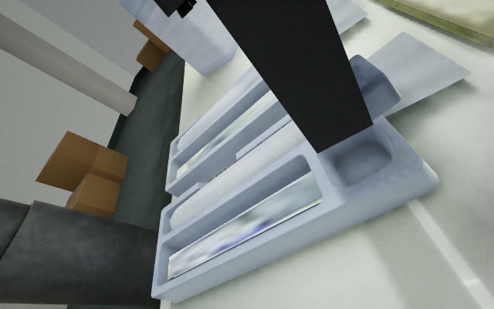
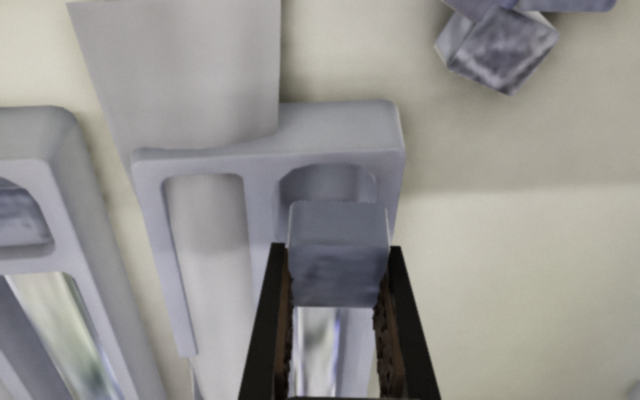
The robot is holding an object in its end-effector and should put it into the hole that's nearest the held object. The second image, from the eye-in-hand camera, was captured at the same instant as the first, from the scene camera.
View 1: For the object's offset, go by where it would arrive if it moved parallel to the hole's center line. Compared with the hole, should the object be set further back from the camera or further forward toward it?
Further forward
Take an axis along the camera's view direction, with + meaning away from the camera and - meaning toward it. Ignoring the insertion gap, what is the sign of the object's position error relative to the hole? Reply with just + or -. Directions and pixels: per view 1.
+
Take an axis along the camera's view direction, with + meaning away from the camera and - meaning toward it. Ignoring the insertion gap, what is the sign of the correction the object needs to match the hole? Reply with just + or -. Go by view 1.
-
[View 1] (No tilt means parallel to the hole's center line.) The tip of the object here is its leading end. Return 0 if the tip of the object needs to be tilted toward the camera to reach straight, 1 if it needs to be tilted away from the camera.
1
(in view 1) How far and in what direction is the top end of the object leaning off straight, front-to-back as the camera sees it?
7° away from the camera
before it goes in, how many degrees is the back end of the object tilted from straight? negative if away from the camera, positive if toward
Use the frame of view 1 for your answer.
-7°
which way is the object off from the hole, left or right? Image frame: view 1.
right
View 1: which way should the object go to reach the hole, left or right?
left
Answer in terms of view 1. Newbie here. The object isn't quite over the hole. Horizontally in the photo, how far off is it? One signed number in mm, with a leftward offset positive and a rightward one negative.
-16.8 mm
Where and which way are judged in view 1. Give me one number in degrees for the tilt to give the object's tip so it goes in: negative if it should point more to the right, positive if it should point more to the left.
+6°
